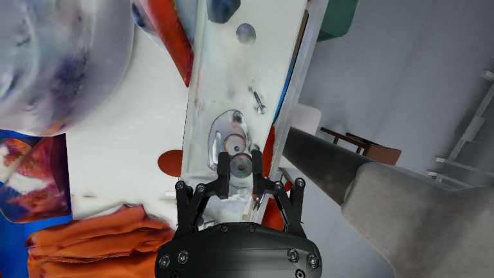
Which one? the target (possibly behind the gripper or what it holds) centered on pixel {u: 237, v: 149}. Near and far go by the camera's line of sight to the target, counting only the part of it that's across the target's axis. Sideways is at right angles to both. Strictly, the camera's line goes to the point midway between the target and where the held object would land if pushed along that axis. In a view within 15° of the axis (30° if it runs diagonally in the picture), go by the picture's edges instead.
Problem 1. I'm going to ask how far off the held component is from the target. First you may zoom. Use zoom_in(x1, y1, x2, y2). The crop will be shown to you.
zoom_in(190, 110, 290, 210)
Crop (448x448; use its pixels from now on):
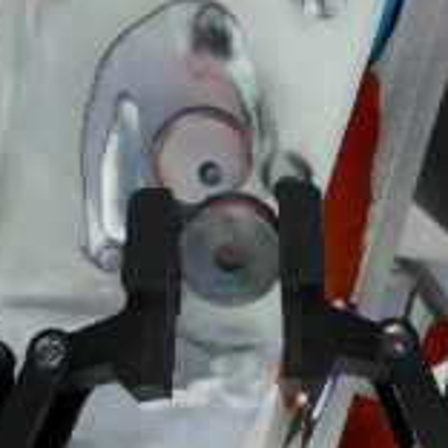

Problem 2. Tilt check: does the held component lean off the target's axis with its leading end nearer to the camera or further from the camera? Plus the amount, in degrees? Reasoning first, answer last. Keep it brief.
Leading end at (233, 240)
10 mm back along its center line: (229, 260)
If it were straight, that would be at (242, 263)
The difference has a component of 7.2 px nearer to the camera
At about 4.61 px/mm, that's 7.2 / 4.61 = 1.6 mm
Its back end leans asin(1.6 / 10) = 9° that way, so its leading end points further from the camera
=> Further, 9°

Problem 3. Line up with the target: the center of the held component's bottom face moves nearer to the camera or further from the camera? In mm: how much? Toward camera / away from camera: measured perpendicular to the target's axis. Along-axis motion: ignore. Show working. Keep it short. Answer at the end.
Leading end at (233, 240), target at (211, 177)
Gap along the axis ≈ 30.4 mm
Pushed straight on, it lands at (210, 186)
Its miss has a component of 7.7 px further from the camera
Scale that way ≈ 3.73 px/mm
Offset = 7.7 / 3.73 = 2.1 mm
=> Nearer, 2.1 mm

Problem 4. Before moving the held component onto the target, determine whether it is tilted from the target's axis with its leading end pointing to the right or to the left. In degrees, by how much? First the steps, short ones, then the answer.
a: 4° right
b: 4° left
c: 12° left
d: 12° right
Leading end at (233, 240)
10 mm back along its center line: (229, 260)
If it were straight, that would be at (242, 263)
The difference has a component of 11.0 px to the left
At about 5.26 px/mm, that's 11.0 / 5.26 = 2.1 mm
Its back end leans asin(2.1 / 10) = 12° that way, so its leading end points to the right
=> d
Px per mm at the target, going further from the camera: 3.7
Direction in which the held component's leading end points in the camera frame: [0.03, -0.22, 0.97]
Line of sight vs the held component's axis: 23°
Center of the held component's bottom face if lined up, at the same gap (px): (233, 230)
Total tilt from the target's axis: 15°
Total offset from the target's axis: 2.3 mm
